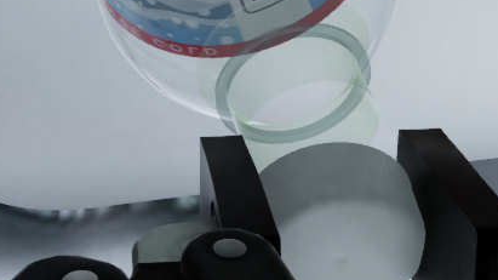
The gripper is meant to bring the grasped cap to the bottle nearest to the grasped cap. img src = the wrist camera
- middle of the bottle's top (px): [294, 89]
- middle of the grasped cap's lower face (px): [326, 206]
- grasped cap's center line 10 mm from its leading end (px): [338, 253]
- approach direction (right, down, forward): [-0.15, -0.65, 0.74]
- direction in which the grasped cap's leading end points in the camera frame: [-0.05, -0.59, 0.81]
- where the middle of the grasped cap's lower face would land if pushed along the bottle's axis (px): [286, 99]
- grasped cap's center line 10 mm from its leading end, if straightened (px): [344, 256]
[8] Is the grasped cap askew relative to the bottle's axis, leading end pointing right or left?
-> right
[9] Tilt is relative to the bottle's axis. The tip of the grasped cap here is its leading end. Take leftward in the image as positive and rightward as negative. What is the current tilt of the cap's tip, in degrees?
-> -4°
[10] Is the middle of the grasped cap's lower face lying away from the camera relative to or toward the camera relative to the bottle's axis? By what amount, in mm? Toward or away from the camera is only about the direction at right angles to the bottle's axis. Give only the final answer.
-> 2 mm away
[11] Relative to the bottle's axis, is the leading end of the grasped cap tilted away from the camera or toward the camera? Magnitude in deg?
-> 7° away
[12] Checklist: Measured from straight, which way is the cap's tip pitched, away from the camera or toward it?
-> The tip is pitched 7° away from the camera.
